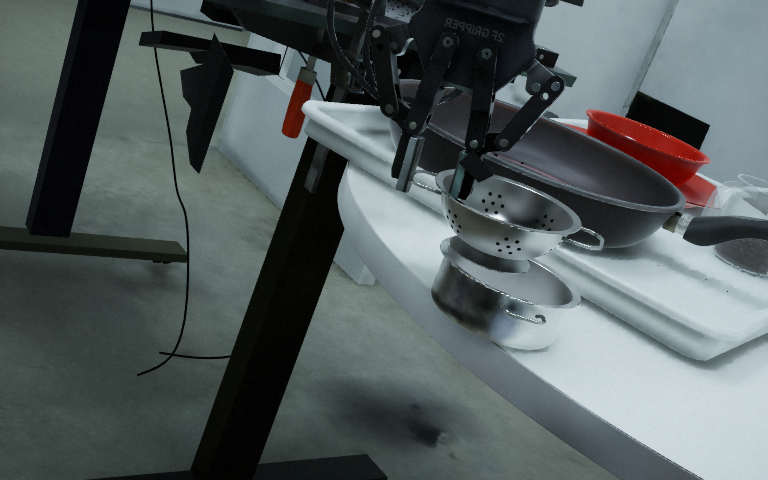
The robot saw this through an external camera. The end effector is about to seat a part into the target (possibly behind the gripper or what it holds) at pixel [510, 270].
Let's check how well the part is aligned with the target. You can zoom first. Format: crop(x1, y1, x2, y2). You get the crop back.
crop(310, 100, 640, 430)
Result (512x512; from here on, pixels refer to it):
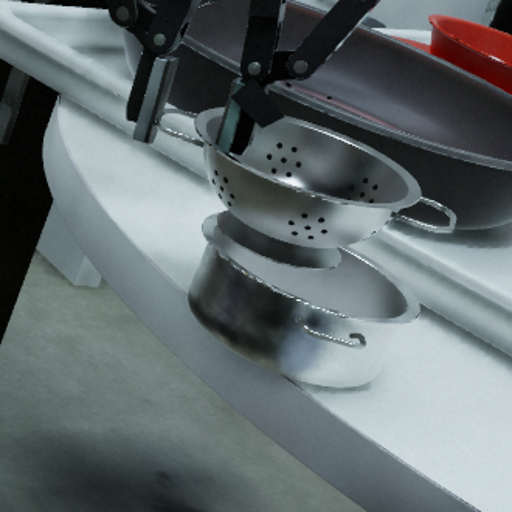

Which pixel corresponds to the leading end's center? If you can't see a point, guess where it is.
[278, 240]

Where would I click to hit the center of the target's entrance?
[311, 265]

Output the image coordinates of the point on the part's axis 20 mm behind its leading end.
[292, 198]

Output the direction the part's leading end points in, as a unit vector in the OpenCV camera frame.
[-0.28, 0.90, 0.35]

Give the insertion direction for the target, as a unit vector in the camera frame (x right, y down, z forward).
[-0.34, 0.89, 0.31]

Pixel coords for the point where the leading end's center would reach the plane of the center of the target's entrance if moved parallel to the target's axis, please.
[274, 249]

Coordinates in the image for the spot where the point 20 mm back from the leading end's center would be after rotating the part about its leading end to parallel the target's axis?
[295, 198]

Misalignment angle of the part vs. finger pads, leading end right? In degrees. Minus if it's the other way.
-2

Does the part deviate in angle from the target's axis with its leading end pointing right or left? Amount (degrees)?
right, 3 deg

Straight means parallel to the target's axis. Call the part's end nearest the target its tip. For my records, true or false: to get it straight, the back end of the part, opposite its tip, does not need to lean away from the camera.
False

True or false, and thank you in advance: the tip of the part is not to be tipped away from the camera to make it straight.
True
